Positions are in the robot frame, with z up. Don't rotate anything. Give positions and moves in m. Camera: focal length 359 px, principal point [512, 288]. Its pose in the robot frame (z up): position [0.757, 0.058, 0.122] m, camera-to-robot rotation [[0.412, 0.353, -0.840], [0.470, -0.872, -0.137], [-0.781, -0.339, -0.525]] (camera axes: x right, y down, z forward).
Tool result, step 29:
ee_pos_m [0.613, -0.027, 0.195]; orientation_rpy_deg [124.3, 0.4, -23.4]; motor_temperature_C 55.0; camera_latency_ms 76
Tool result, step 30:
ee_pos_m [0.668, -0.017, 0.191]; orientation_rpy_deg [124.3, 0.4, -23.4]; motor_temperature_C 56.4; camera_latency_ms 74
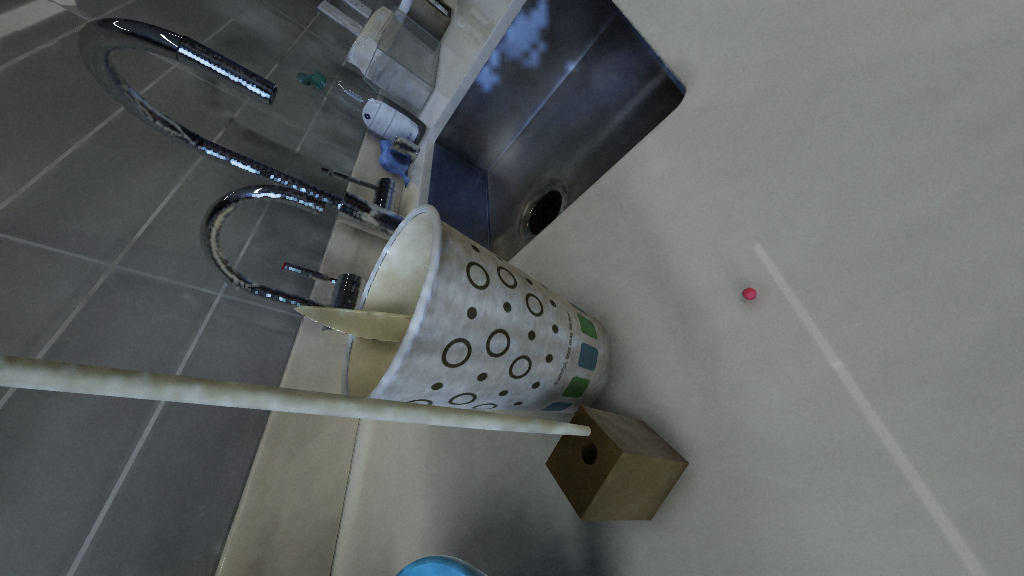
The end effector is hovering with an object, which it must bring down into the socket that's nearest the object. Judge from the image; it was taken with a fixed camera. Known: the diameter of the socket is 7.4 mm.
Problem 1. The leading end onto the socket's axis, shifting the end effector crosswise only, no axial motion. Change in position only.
[0.003, -0.007, 0.000]
